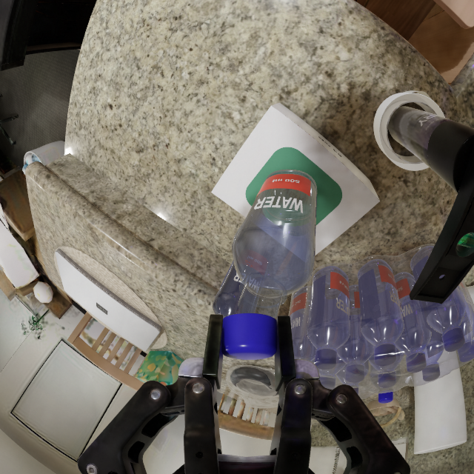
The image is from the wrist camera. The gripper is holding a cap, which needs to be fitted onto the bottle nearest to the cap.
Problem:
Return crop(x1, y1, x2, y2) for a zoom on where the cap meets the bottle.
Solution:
crop(190, 260, 300, 370)
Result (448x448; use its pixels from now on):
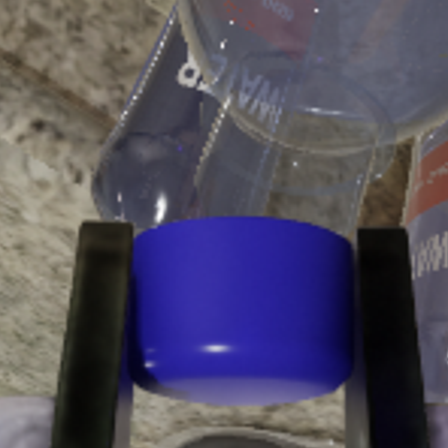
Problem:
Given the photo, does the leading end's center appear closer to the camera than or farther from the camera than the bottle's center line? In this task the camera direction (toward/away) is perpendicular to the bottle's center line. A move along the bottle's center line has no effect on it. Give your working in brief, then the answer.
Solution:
Leading end at x=240, y=252, bottle at x=273, y=201
Gap along the axis ≈ 12.7 mm
Pushed straight on, it lands at x=263, y=183
Its miss has a component of 14.1 px closer to the camera
Scale that way ≈ 3.92 px/mm
Offset = 14.1 / 3.92 = 3.6 mm
Answer: Closer
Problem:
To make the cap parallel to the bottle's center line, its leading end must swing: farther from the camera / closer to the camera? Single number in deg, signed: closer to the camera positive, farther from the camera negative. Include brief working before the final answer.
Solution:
If it were straight, the cap would be seen about 58° from end-on
It's seen about 72° from end-on
Its rear end leans 72 - 58 = 14° farther from the camera, so its leading end points closer to the camera
Answer: -14
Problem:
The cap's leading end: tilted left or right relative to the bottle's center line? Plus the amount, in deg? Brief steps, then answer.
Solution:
Leading end at x=240, y=252
20 mm back along its center line: x=237, y=393
If it were straight, that would be at x=197, y=375
The difference has a component of 44.2 px right
At about 7.81 px/mm, that's 44.2 / 7.81 = 5.7 mm
Its rear end leans asin(5.7 / 20) = 17° that way, so its leading end points left
Answer: 17 degrees left
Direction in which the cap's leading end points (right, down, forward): [0.04, -0.78, 0.62]
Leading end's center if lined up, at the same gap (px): x=251, y=269
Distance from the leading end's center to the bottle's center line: 4.2 mm
